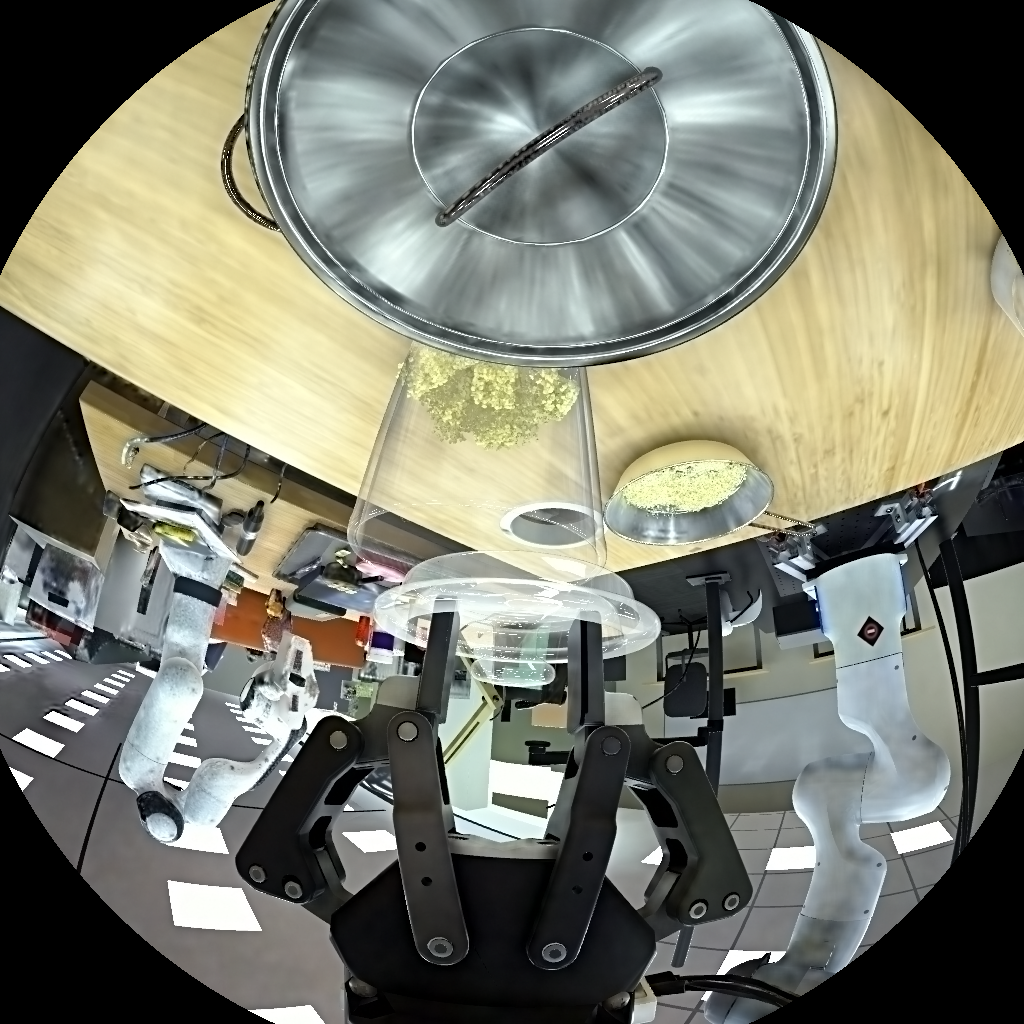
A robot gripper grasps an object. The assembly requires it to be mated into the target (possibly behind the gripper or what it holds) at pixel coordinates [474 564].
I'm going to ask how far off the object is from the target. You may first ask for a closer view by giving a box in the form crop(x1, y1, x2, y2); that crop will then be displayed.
crop(270, 350, 780, 860)
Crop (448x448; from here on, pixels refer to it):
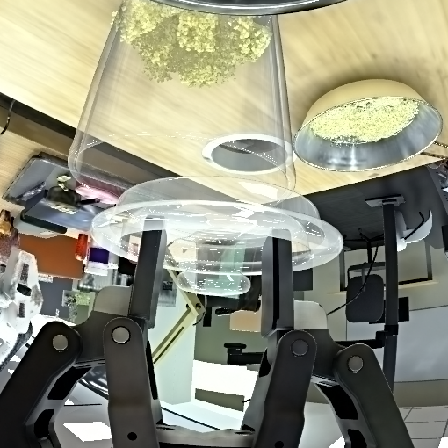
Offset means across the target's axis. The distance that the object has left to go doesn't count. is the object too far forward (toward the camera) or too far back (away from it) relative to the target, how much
too far back, 2.8 mm
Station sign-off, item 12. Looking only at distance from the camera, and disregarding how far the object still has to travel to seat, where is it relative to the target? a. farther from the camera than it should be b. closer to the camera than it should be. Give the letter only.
a
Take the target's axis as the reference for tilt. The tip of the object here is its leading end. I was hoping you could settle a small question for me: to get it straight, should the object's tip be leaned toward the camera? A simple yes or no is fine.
Yes
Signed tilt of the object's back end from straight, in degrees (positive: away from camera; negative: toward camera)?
-3°
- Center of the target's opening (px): (180, 188)
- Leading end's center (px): (217, 215)
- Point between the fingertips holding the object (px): (216, 231)
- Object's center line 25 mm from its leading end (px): (213, 281)
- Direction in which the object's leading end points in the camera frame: [0.07, -0.86, 0.51]
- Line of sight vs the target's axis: 71 degrees
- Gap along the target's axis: 9.0 mm
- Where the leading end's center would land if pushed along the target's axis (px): (218, 193)
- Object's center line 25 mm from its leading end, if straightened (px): (214, 281)
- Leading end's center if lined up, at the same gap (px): (177, 210)
